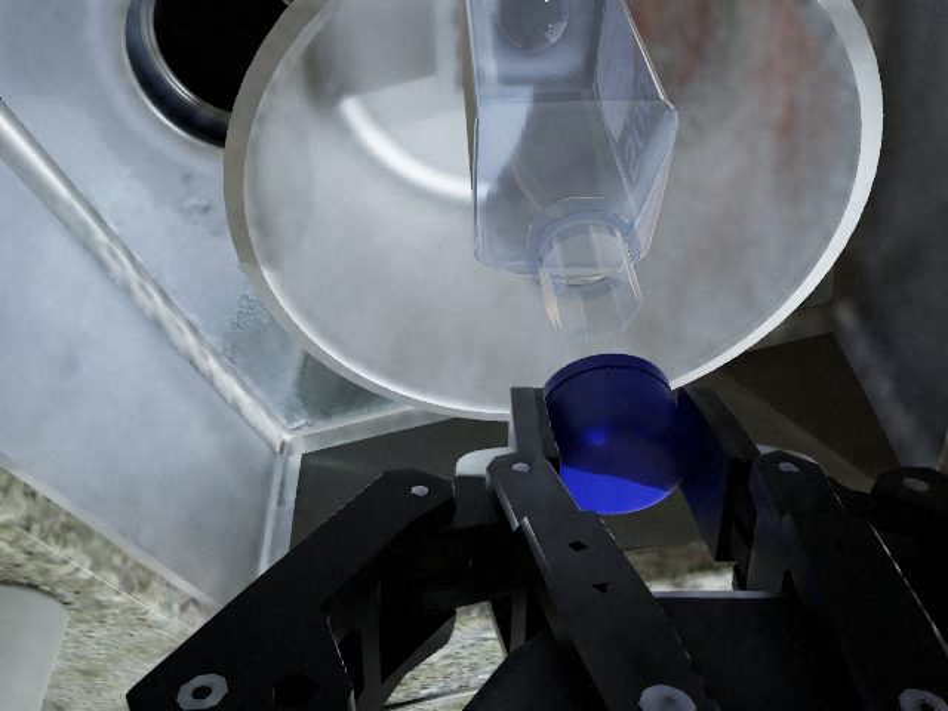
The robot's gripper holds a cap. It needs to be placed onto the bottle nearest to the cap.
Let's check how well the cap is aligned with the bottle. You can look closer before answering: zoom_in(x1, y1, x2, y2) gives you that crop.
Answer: zoom_in(390, 210, 750, 570)
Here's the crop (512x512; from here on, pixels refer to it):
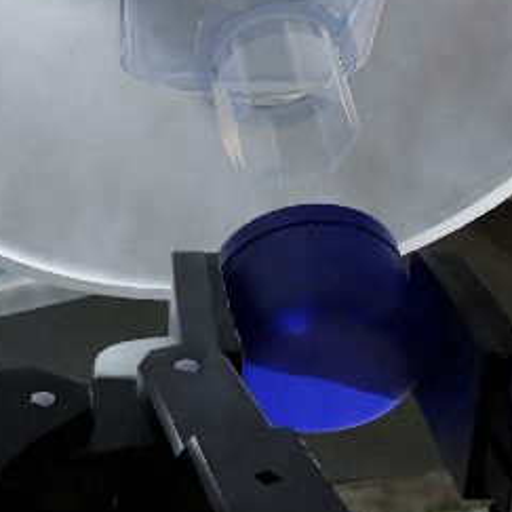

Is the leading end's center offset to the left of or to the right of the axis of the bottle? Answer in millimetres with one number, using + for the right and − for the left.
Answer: -3

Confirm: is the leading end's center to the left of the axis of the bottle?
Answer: yes

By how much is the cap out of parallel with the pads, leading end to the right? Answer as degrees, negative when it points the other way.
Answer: 0

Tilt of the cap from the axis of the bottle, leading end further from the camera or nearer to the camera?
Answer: further

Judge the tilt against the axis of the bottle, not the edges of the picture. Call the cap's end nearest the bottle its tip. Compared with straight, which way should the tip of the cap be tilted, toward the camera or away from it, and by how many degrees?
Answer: Toward the camera, 7°

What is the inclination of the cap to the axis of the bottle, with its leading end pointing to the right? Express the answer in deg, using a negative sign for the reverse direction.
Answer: 0

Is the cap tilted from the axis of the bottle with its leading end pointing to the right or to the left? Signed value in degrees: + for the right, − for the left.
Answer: 0
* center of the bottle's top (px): (292, 138)
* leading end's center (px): (305, 275)
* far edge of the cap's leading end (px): (319, 337)
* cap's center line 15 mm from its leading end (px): (319, 343)
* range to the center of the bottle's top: 19.9 cm
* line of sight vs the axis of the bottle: 46°
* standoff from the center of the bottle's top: 32 mm
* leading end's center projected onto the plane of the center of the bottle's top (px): (276, 139)
